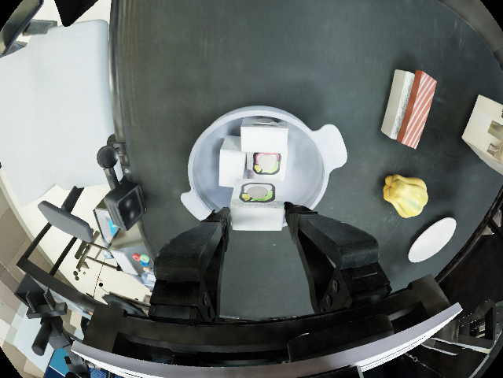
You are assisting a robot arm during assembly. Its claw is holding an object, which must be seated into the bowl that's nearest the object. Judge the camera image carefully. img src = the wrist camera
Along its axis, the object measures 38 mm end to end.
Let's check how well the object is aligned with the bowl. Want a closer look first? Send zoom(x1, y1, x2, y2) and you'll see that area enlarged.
zoom(110, 70, 360, 320)
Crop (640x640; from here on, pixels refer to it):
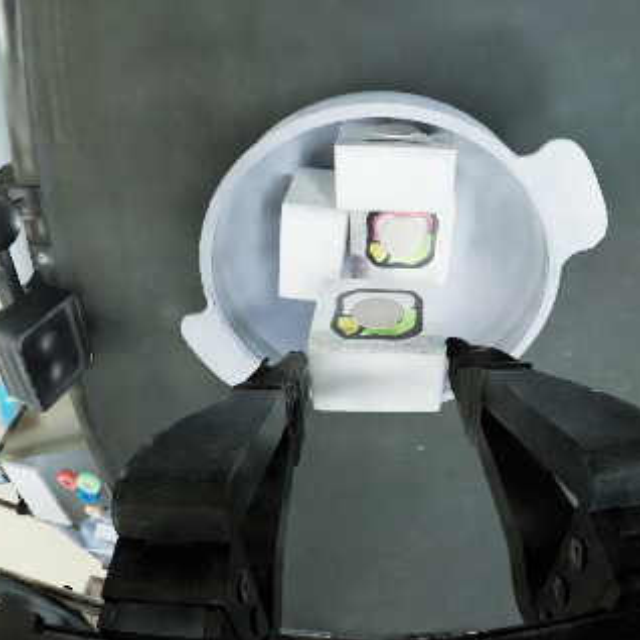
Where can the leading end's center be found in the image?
(379, 306)
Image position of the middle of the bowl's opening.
(380, 283)
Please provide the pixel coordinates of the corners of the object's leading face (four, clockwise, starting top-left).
(321, 278), (436, 279), (432, 332), (325, 331)
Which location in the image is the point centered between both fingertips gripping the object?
(375, 357)
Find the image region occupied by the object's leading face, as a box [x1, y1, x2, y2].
[321, 278, 436, 332]
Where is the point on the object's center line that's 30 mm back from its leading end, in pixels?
(377, 365)
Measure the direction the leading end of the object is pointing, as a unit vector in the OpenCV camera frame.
[0.04, -0.56, 0.83]
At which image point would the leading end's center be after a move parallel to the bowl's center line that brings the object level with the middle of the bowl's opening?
(379, 303)
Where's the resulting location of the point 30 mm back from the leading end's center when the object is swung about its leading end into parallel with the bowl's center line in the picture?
(377, 366)
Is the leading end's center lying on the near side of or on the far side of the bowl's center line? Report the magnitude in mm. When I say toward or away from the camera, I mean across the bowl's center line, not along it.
Far side, 7.9 mm
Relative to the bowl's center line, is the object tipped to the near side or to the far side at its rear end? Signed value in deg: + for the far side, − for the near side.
-0.7
